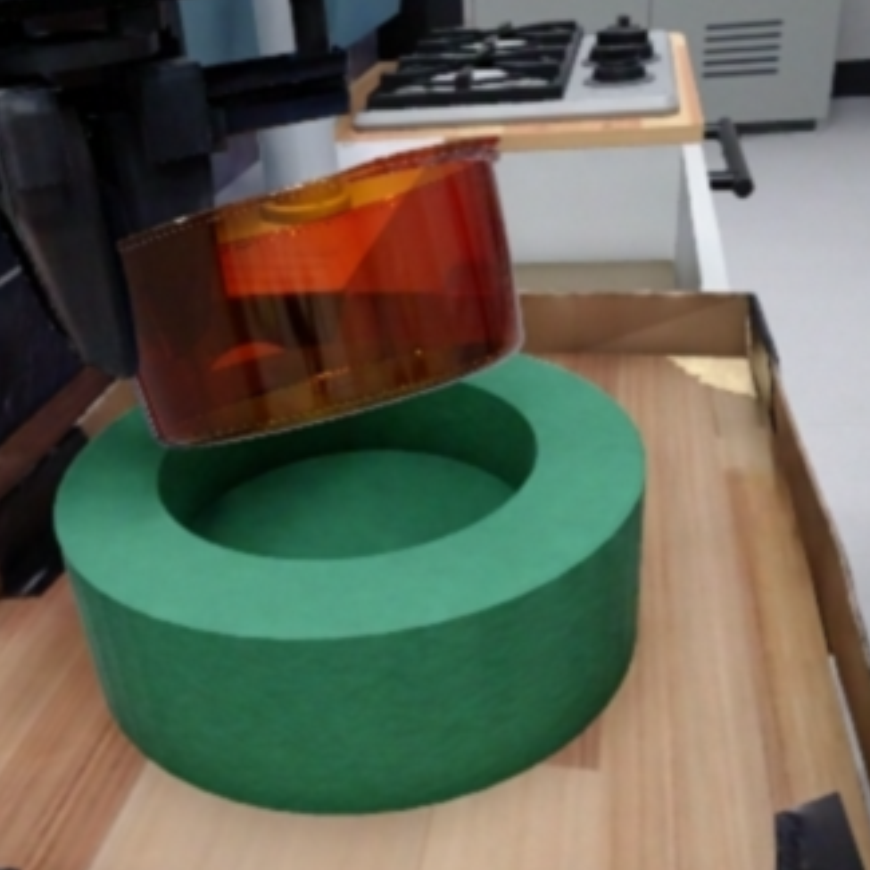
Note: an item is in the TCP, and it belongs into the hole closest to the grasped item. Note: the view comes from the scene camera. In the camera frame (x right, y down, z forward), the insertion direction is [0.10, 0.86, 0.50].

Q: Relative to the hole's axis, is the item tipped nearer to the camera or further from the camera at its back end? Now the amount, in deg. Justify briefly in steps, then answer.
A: If it were straight, the item would be seen about 65° from end-on
It's seen about 85° from end-on
Its back end leans 85 - 65 = 20° further from the camera, so its lower end points nearer to the camera
So: 20° further
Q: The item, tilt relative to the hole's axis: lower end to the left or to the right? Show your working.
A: Lower end at [340, 396]
30 mm back along its center line: [302, 253]
If it were straight, that would be at [324, 256]
The difference has a component of 22.0 px to the left
At about 5.05 px/mm, that's 22.0 / 5.05 = 4.4 mm
Its back end leans asin(4.4 / 30) = 8° that way, so its lower end points to the right
So: right
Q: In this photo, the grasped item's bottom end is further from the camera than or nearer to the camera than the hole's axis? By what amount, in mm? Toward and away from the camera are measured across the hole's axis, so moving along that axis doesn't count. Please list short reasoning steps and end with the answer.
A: Lower end at [340, 396], hole at [345, 451]
Gap along the axis ≈ 14.6 mm
Pushed straight in, it lands at [347, 457]
Its miss has a component of 6.2 px nearer to the camera
Scale that way ≈ 2.21 px/mm
Offset = 6.2 / 2.21 = 2.8 mm
So: 2.8 mm nearer
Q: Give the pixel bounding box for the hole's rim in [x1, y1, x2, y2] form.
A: [156, 372, 537, 560]
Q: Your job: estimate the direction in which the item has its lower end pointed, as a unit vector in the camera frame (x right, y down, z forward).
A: [0.26, 0.95, 0.18]
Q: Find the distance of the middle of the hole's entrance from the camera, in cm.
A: 22.3 cm
